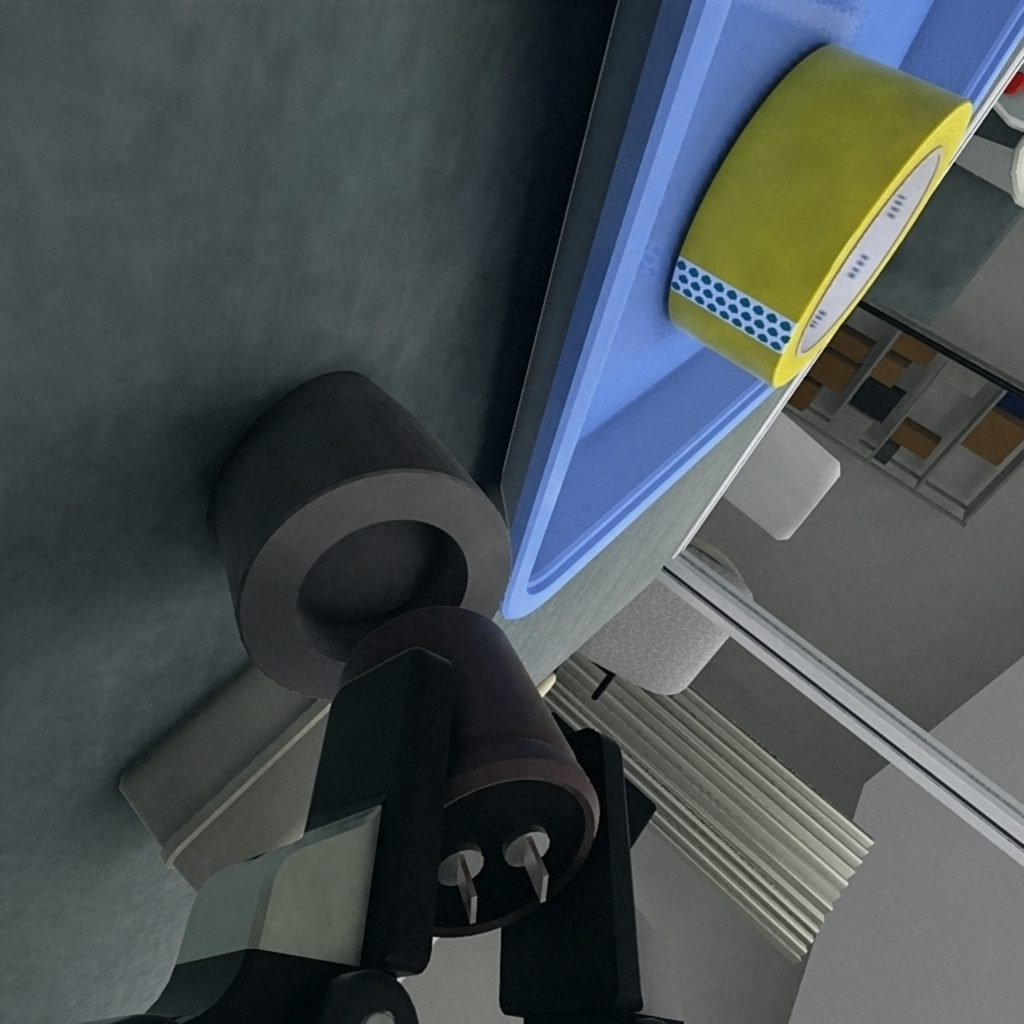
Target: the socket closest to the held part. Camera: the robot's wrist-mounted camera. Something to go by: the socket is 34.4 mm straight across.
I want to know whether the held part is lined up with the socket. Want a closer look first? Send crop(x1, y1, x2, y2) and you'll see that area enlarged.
crop(210, 400, 770, 960)
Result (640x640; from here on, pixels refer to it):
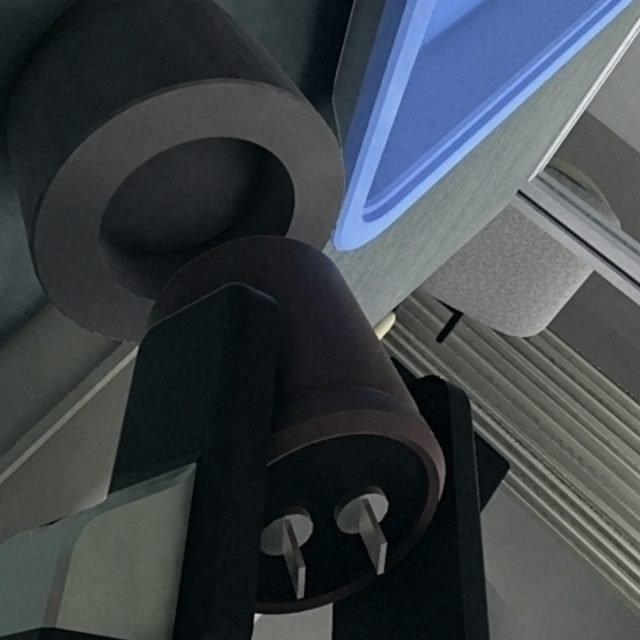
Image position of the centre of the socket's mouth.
(201, 223)
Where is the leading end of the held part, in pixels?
(248, 319)
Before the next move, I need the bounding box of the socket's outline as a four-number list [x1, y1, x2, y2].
[98, 136, 294, 301]
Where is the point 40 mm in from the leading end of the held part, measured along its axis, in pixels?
(328, 532)
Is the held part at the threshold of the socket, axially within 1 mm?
No
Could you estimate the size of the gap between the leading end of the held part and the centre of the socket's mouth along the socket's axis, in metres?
0.0176 m
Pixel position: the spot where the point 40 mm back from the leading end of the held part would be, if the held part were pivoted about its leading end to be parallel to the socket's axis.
(359, 541)
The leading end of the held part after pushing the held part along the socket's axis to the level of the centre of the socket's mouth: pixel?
(215, 251)
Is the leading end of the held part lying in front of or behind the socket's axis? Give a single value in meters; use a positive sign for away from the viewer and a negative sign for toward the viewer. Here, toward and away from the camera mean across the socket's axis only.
0.0074
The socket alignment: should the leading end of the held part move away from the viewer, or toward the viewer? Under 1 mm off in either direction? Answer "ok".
Toward
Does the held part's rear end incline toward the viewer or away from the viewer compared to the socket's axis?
Toward
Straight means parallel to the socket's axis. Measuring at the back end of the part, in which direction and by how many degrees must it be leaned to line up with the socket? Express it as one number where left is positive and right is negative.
-4°
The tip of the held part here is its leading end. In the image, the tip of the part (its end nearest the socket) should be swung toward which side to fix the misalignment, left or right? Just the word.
left
